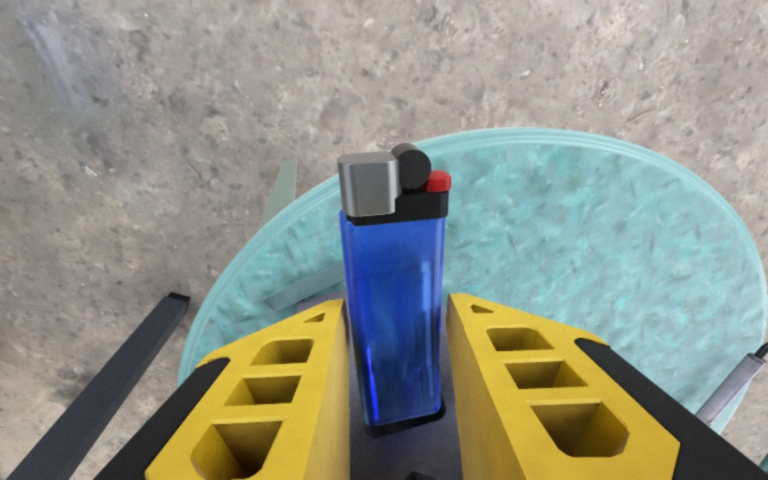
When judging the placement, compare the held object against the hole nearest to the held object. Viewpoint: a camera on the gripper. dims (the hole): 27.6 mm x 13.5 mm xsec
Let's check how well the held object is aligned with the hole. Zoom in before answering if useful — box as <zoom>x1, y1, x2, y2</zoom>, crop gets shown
<zoom>230, 80, 630, 480</zoom>
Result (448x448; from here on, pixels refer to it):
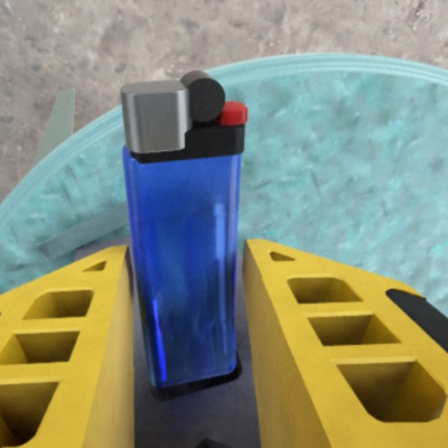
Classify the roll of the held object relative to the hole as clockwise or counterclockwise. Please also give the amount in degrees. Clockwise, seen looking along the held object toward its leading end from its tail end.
3° counterclockwise
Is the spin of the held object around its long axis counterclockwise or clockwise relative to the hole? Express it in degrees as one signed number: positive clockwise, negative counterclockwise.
-3
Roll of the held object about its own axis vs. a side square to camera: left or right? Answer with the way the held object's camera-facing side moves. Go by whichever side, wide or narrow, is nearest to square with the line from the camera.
right
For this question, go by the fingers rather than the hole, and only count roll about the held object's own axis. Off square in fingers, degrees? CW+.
-8°
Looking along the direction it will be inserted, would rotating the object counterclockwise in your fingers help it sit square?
No
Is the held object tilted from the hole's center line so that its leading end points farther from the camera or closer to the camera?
farther
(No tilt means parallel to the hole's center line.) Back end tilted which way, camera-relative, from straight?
Toward the camera.
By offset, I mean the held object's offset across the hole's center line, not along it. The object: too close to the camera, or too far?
Too close
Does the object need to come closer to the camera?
No.
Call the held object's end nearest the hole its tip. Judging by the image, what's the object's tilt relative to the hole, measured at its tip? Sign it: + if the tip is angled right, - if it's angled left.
-12°
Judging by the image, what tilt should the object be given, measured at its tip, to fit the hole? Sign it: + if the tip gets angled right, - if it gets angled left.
12°
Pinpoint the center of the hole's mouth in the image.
(194, 371)
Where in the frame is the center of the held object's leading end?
(191, 365)
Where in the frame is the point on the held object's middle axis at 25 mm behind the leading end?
(189, 298)
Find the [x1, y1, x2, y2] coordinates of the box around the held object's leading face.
[147, 345, 235, 389]
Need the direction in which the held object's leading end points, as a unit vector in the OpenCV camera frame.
[0.04, 0.90, 0.44]
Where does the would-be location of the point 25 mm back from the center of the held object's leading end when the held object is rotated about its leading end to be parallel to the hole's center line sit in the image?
(168, 300)
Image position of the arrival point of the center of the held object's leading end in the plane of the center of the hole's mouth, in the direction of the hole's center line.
(195, 377)
